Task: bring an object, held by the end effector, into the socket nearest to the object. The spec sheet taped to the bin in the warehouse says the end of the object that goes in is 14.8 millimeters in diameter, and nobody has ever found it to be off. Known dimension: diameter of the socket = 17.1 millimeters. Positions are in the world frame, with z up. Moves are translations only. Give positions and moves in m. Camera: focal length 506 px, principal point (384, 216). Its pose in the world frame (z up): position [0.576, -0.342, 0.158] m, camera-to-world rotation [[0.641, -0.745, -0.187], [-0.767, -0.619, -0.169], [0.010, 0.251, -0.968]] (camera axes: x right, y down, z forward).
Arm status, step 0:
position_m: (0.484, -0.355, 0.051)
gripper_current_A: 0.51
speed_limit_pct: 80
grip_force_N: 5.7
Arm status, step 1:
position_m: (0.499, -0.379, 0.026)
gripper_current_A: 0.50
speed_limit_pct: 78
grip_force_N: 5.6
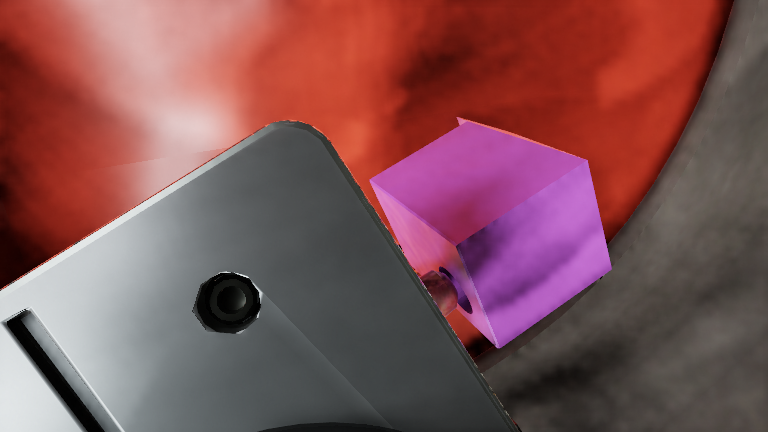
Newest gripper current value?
0.50 A
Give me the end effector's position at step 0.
(0.484, -0.355, 0.051)
